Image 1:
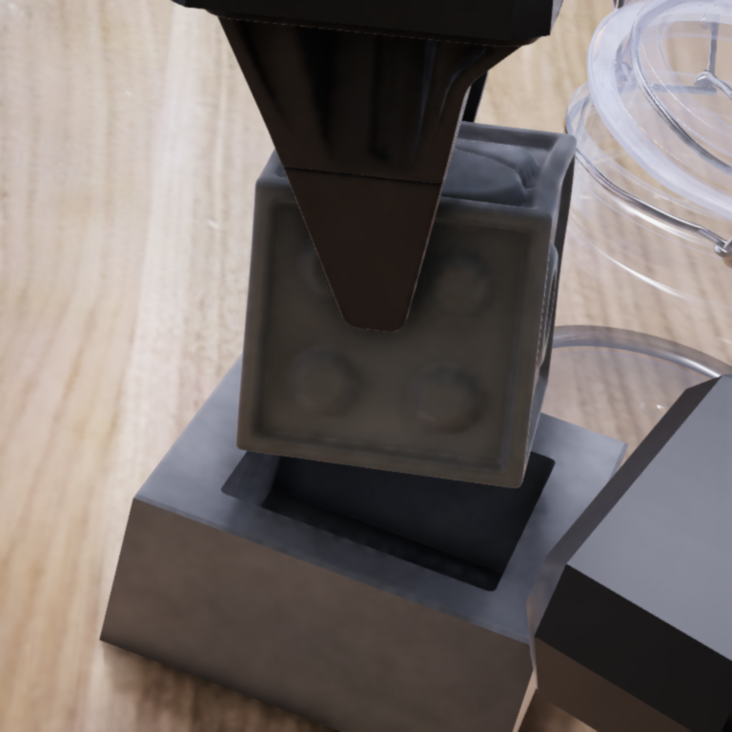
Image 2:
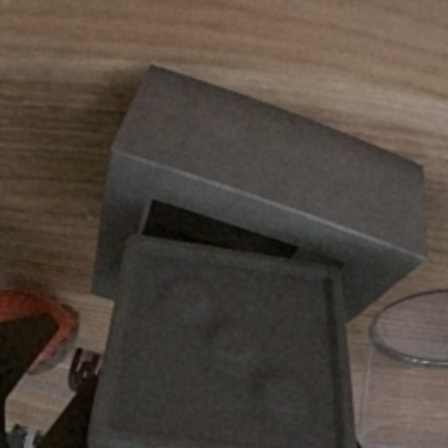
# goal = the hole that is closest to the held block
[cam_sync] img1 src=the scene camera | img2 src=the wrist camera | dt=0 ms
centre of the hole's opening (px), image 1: [394, 475]
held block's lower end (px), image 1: [397, 418]
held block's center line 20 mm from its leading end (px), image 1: [406, 324]
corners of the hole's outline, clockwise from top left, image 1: [304, 369], [557, 460], [493, 593], [218, 491]
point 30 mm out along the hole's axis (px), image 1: [431, 347]
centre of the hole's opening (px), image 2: [221, 278]
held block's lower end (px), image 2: [217, 310]
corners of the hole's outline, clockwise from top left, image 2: [147, 196], [346, 262], [273, 335], [123, 290]
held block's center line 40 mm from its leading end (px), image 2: [209, 440]
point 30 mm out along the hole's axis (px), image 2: [200, 369]
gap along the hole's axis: 12.1 mm
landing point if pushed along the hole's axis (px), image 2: [225, 274]
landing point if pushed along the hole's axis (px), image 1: [382, 469]
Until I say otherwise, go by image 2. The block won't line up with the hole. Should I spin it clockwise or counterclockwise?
Spin it 6.1° clockwise.
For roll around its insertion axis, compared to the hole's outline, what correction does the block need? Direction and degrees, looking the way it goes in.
Clockwise 6.1°
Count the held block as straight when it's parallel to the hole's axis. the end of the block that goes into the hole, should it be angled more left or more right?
right
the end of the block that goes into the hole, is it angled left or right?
left
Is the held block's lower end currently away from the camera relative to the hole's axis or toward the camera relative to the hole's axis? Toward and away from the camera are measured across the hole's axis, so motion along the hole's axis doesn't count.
toward
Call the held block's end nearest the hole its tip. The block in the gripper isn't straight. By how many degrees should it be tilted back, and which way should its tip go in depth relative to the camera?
9.6°, tip toward the camera
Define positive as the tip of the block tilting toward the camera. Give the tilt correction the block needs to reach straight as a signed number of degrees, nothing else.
9.6
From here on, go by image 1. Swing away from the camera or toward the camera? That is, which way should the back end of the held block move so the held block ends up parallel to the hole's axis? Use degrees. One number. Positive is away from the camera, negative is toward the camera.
-7.1
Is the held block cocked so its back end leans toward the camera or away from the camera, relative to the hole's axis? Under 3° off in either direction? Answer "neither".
away
